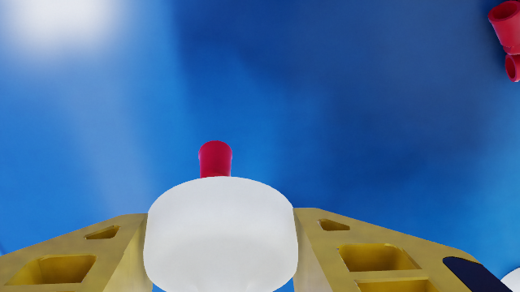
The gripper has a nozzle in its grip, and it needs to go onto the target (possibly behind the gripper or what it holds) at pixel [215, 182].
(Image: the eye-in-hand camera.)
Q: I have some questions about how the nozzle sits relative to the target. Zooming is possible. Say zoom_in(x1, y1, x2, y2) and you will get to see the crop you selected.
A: zoom_in(90, 42, 340, 292)
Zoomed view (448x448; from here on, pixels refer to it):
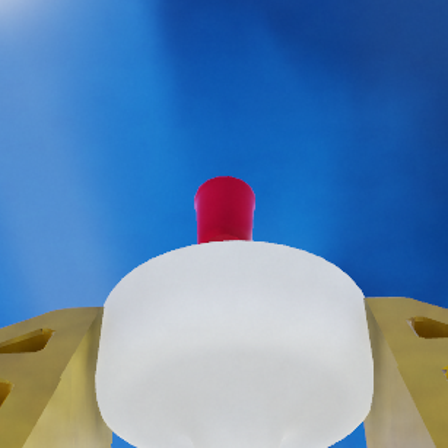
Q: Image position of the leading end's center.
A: [236, 324]
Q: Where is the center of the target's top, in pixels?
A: [224, 250]
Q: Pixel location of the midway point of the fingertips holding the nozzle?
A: [236, 338]
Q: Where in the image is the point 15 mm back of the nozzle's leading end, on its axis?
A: [237, 437]
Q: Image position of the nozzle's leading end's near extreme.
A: [237, 239]
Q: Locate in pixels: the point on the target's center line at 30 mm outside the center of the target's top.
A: [222, 445]
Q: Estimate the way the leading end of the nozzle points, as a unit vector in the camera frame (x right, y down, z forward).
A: [-0.05, -0.73, 0.68]
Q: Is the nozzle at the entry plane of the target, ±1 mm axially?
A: no
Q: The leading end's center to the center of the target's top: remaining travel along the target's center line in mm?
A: 13 mm
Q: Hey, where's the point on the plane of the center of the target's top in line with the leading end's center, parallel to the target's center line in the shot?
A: [236, 253]
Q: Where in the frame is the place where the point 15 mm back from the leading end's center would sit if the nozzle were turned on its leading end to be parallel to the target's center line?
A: [237, 428]
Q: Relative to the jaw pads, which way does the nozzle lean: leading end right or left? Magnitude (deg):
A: right, 0.1°
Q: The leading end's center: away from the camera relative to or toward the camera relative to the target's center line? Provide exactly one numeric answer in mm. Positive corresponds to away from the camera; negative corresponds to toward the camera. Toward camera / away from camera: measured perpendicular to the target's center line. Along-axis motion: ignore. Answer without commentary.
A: 0
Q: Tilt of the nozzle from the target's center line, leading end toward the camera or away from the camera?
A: toward
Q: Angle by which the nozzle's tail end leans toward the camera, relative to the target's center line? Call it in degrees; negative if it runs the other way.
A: -7.2
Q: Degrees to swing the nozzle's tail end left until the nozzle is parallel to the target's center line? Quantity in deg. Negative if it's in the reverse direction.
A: 0.0
